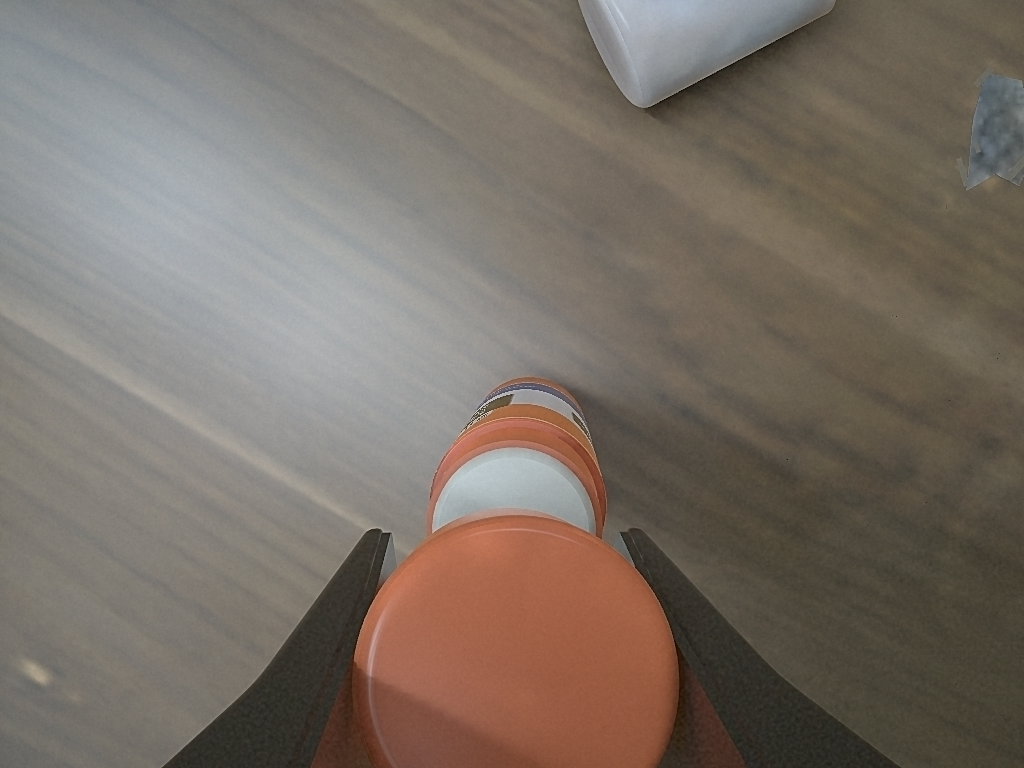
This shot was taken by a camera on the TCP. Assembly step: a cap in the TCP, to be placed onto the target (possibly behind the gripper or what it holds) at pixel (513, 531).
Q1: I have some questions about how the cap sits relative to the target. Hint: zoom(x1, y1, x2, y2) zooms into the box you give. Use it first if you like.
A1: zoom(180, 288, 660, 768)
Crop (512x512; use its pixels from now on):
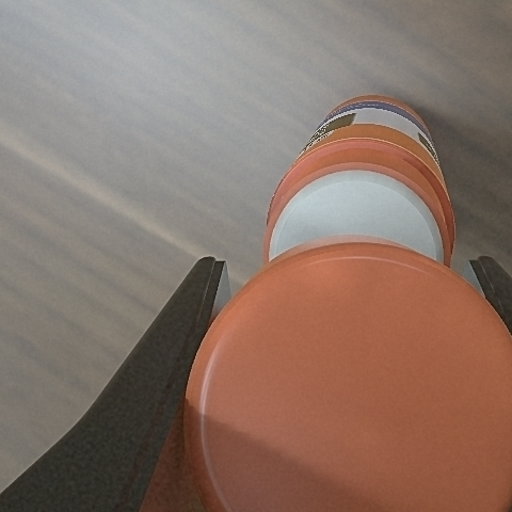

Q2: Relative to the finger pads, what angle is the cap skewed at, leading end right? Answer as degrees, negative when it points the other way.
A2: 0

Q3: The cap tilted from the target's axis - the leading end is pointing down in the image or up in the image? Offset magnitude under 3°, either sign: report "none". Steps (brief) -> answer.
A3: Leading end at (350, 372)
20 mm back along its center line: (357, 411)
If it were straight, that would be at (339, 460)
The difference has a component of 46.7 px up in the image
At about 12.09 px/mm, that's 46.7 / 12.09 = 3.9 mm
Its back end leans asin(3.9 / 20) = 11° that way, so its leading end points down in the image
Answer: Down

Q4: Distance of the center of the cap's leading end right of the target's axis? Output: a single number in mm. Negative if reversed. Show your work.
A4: Leading end at (350, 372), target at (355, 260)
Gap along the axis ≈ 30.3 mm
Pushed straight on, it lands at (360, 290)
Its miss has a component of 5.3 px right
Scale that way ≈ 7.75 px/mm
Offset = 5.3 / 7.75 = 0.7 mm
Answer: 0.7

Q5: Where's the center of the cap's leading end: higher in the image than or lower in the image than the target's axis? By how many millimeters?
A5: Lower, 3.9 mm

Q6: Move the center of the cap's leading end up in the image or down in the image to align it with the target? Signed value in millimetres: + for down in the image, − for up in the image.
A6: -3.9

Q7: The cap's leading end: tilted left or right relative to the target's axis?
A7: Left

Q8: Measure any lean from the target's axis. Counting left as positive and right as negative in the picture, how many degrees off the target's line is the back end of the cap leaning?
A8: -4°
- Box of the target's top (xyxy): [268, 173, 443, 345]
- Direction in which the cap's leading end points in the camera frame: [-0.03, 0.11, 0.99]
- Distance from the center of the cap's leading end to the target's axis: 4.0 mm
